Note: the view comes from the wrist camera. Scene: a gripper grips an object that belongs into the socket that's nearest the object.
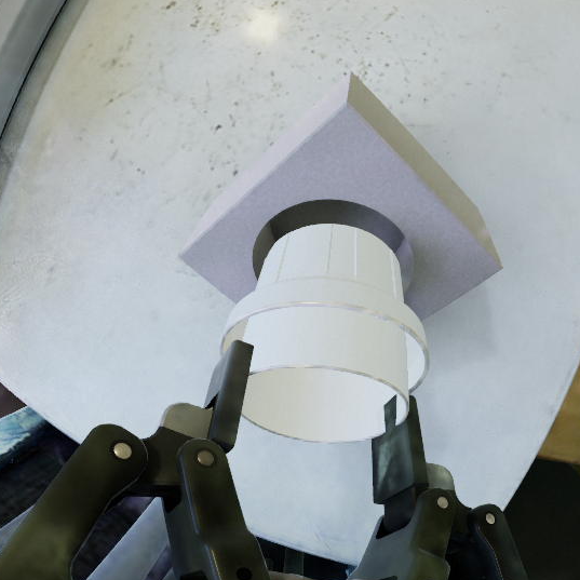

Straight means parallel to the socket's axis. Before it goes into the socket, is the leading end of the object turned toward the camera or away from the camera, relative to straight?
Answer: toward
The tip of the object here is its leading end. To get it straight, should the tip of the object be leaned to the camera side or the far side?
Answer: Lean it 5° to the far side.
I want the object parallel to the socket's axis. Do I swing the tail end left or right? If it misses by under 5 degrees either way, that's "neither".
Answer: neither
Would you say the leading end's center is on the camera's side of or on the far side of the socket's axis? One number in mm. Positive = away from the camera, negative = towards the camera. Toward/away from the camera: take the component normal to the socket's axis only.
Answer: -4
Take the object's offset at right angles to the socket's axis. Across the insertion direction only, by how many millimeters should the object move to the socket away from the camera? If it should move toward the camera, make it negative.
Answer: +4 mm
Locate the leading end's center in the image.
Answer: (332,274)
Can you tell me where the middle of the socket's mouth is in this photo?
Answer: (331,269)
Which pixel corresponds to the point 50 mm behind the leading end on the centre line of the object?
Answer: (322,374)
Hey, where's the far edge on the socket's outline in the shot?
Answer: (324,324)
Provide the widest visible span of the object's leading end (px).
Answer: 135 px
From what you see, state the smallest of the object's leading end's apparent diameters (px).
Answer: 94 px
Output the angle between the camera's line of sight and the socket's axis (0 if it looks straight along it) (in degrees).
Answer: 39 degrees
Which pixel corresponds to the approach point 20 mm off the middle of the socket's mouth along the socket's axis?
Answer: (328,299)
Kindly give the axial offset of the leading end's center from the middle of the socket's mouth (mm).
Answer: 8 mm
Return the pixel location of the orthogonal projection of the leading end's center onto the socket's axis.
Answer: (330,280)
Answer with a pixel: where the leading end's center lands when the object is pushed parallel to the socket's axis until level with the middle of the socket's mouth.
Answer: (333,263)
